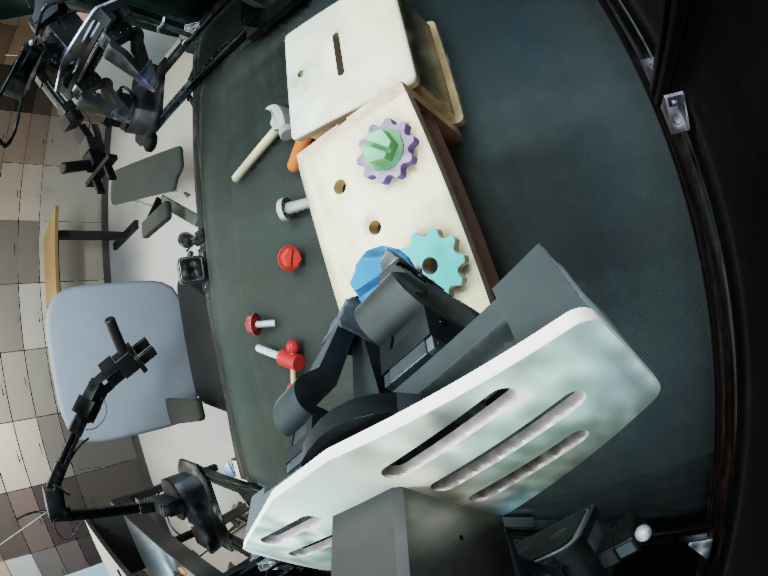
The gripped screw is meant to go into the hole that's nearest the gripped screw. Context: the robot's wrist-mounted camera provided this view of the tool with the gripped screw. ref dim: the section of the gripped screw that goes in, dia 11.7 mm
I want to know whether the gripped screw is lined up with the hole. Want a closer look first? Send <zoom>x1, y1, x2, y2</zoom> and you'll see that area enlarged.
<zoom>370, 220, 470, 320</zoom>
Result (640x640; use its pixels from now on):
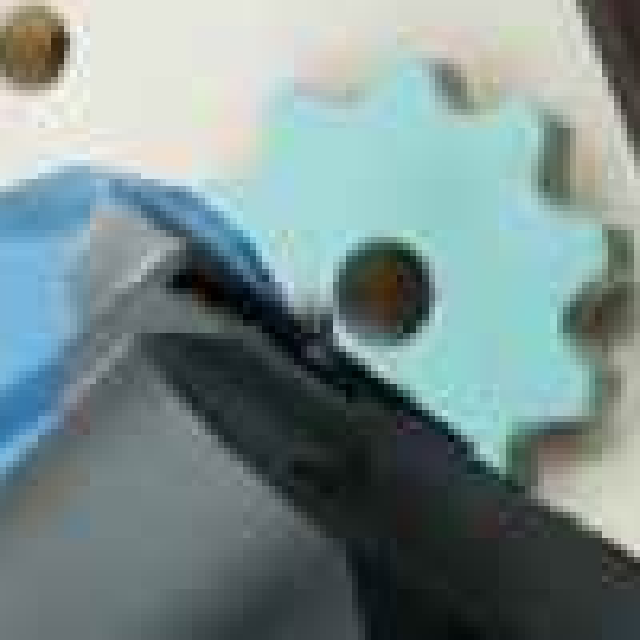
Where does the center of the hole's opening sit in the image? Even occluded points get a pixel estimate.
(383, 293)
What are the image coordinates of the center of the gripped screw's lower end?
(284, 324)
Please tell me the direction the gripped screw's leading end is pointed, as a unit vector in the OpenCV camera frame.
[0.41, -0.14, 0.90]
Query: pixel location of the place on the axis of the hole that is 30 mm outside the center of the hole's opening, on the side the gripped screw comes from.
(251, 292)
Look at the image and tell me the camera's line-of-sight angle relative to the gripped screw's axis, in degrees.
21°
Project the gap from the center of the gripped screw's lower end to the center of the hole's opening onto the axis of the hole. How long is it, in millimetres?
31.6 mm
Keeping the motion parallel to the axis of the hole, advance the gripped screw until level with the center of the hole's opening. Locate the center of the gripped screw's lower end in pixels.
(420, 323)
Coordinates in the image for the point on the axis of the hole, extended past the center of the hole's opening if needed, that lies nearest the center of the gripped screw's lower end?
(243, 292)
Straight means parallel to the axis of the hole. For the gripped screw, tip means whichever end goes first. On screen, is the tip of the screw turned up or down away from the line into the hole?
up
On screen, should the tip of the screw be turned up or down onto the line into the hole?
down
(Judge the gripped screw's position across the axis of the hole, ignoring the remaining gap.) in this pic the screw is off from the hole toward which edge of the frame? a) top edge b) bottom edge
b
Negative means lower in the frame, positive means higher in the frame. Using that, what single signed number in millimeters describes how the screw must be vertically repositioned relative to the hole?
+3.2 mm
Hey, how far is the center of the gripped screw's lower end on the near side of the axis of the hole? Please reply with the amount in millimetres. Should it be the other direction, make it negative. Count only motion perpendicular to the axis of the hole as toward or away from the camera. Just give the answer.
4.5
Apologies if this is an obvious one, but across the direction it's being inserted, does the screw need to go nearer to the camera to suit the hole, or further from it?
further
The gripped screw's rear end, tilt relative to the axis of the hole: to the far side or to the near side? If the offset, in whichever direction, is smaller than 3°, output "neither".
near side
